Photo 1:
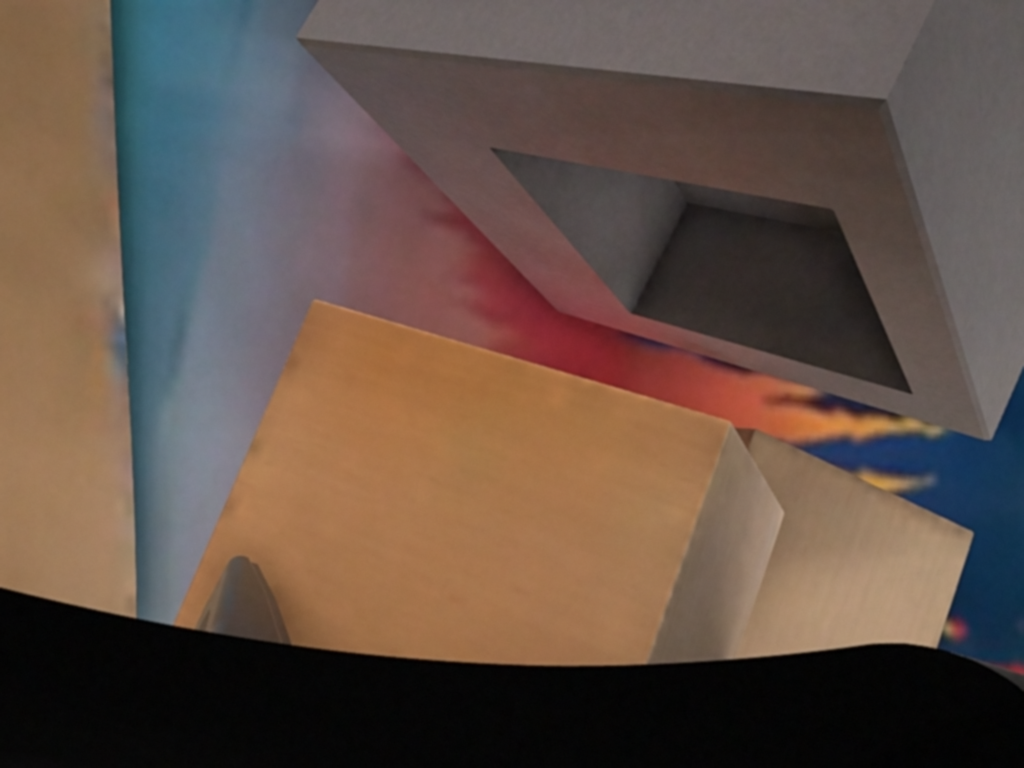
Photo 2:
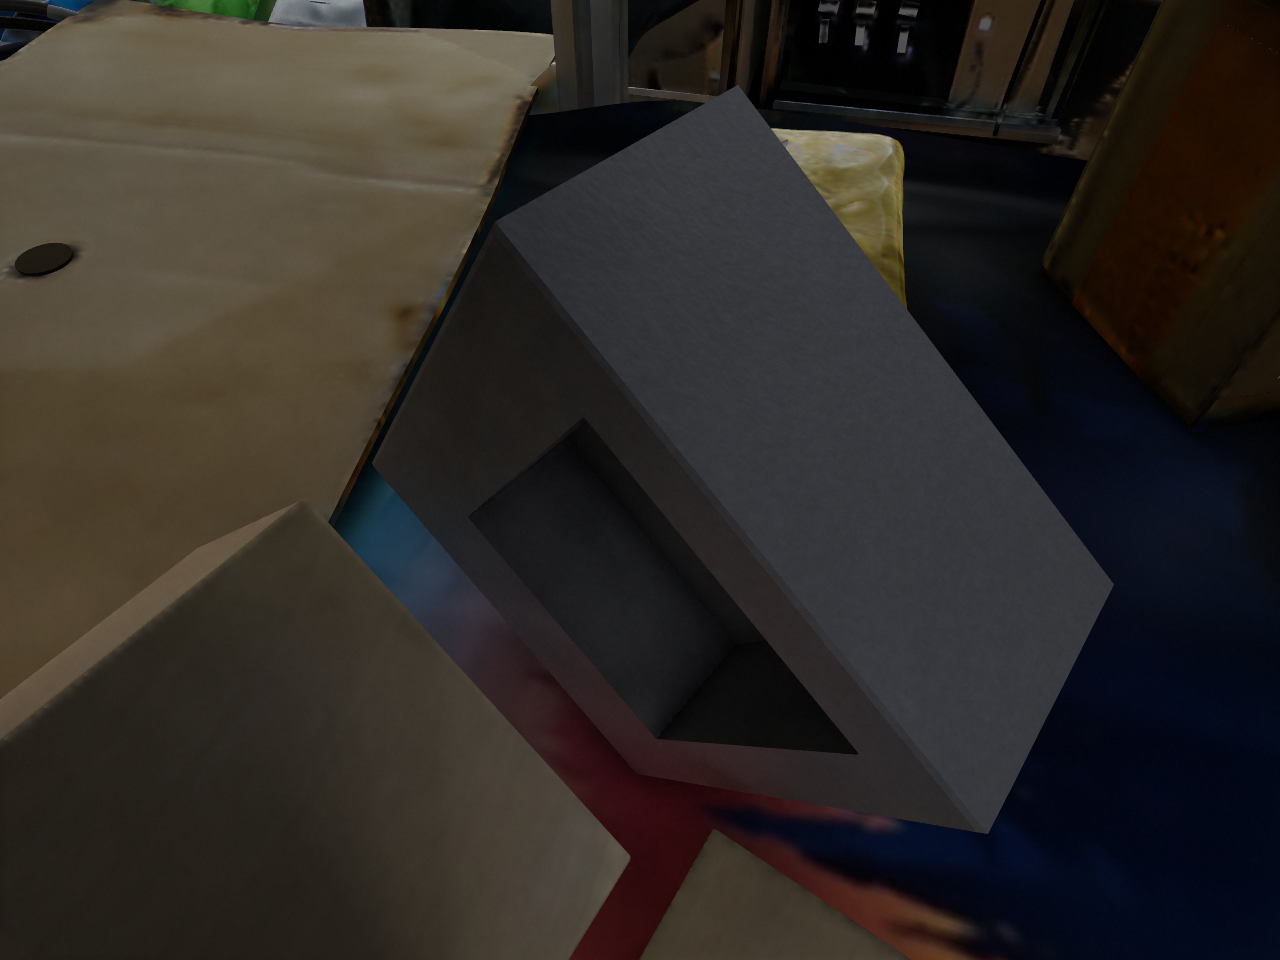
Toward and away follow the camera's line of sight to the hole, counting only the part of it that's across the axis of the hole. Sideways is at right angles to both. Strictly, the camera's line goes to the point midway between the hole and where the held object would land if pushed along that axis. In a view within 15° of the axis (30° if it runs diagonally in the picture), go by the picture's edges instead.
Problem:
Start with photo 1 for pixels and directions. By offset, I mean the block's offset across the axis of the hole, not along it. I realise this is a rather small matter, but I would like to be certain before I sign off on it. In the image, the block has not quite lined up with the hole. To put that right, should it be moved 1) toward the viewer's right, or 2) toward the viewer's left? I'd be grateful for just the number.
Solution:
1
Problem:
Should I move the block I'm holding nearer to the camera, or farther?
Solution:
I should move it farther.
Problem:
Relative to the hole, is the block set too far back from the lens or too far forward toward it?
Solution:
Too far forward toward the lens, 16 mm.
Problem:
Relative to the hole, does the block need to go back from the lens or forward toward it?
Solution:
Back from the lens, 16 mm.
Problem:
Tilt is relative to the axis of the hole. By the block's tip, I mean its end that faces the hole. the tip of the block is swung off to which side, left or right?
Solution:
left
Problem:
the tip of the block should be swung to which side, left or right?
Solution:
right
